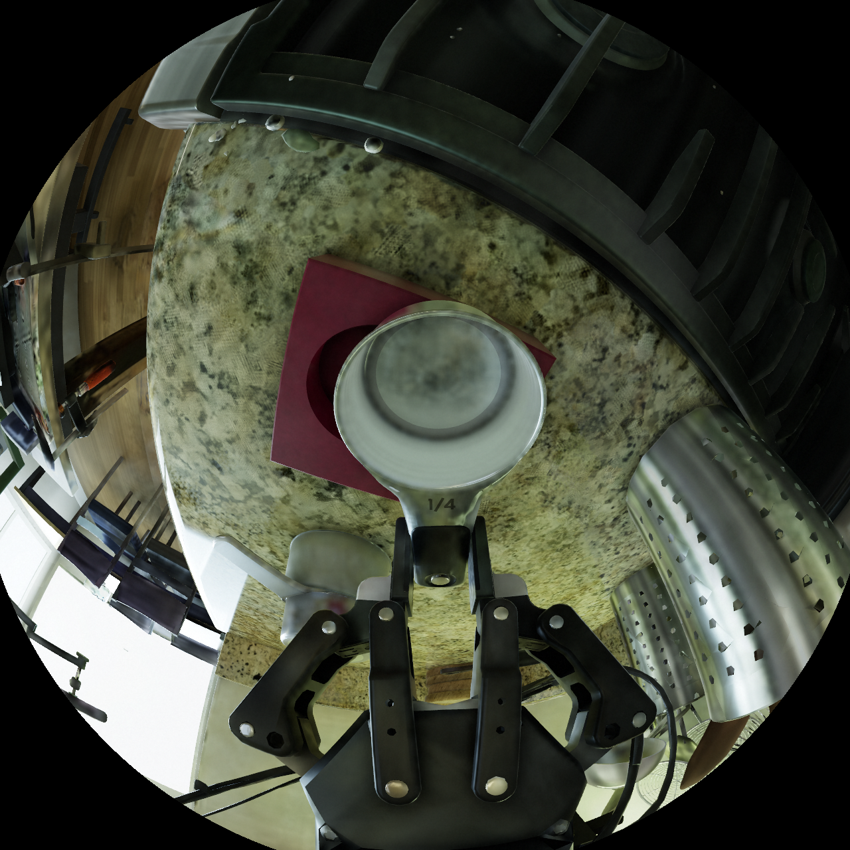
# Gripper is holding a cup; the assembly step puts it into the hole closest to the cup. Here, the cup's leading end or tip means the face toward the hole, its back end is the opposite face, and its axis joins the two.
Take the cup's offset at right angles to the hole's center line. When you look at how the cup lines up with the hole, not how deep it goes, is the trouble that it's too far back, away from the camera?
No

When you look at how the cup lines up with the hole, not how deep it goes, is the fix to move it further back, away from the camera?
Yes

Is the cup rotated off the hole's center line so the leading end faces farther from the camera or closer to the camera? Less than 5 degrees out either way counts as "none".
none

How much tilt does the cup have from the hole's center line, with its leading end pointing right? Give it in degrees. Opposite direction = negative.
1
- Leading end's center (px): (438, 376)
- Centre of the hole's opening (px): (374, 394)
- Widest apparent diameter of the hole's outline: 142 px
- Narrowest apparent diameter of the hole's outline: 124 px
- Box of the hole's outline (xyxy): [306, 324, 446, 450]
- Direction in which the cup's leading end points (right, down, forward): [0.01, -0.58, 0.82]
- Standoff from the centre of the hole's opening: 0.012 m
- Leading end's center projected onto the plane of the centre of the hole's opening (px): (437, 363)
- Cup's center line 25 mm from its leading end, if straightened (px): (442, 415)
